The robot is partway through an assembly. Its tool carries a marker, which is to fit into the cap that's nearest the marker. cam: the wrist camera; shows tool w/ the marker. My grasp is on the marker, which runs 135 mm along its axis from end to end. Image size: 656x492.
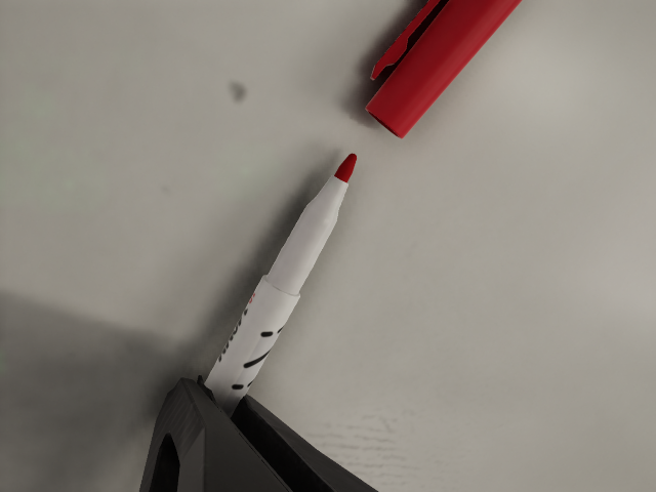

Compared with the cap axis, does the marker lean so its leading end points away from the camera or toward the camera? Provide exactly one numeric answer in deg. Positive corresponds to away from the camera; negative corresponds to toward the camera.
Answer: 0
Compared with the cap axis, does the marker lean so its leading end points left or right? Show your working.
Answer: Leading end at (354, 153)
50 mm back along its center line: (253, 337)
If it were straight, that would be at (220, 316)
The difference has a component of 38.7 px right
At about 4.16 px/mm, that's 38.7 / 4.16 = 9.3 mm
Its back end leans asin(9.3 / 50) = 11° that way, so its leading end points left
Answer: Left
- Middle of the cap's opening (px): (383, 124)
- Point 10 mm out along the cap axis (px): (354, 159)
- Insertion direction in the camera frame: [0.64, -0.76, -0.15]
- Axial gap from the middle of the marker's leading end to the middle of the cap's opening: 9.0 mm
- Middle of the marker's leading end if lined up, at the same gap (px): (357, 155)
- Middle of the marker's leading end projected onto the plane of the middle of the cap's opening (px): (380, 122)
